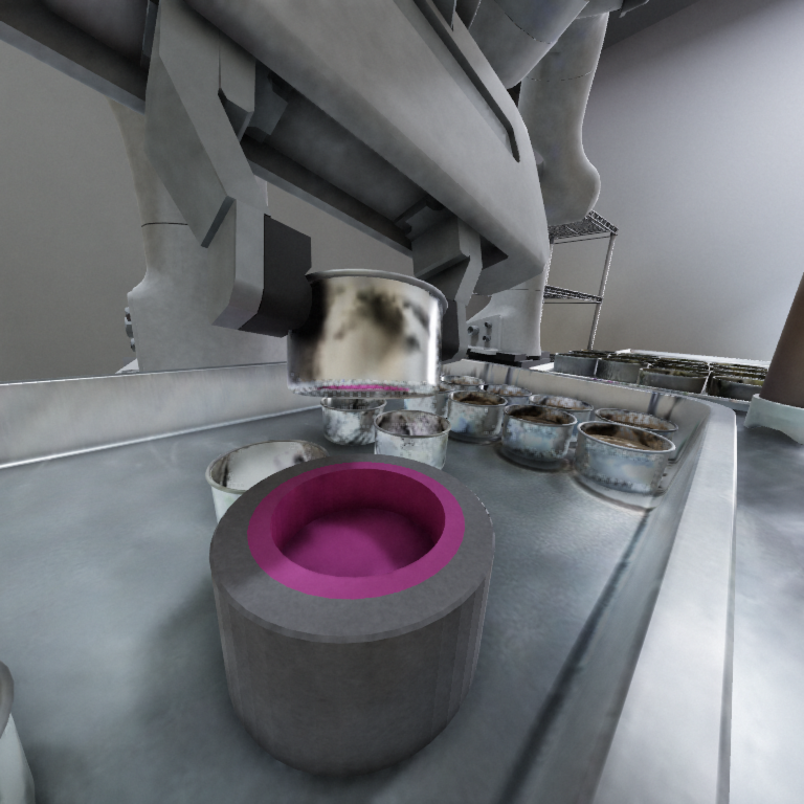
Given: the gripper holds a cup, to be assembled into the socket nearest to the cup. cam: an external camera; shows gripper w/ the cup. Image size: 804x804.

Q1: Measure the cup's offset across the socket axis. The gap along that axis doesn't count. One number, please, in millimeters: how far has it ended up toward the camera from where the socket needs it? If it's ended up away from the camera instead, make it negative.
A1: -11.7 mm
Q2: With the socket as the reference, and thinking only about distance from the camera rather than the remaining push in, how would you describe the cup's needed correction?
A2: Closer to the camera
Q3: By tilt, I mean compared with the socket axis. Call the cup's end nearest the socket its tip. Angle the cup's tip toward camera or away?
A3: away
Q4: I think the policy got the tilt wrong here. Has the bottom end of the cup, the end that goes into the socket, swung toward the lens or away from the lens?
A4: toward
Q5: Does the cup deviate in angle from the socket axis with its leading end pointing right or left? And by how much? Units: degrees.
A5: 0°
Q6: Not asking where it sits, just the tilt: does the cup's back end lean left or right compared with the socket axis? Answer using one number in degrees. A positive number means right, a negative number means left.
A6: 0
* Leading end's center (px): [365, 395]
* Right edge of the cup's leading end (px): [437, 396]
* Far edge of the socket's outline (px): [362, 468]
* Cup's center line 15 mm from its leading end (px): [366, 339]
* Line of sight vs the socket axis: 55°
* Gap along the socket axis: 26.4 mm
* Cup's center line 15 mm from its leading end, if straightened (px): [366, 337]
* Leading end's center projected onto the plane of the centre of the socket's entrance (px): [364, 484]
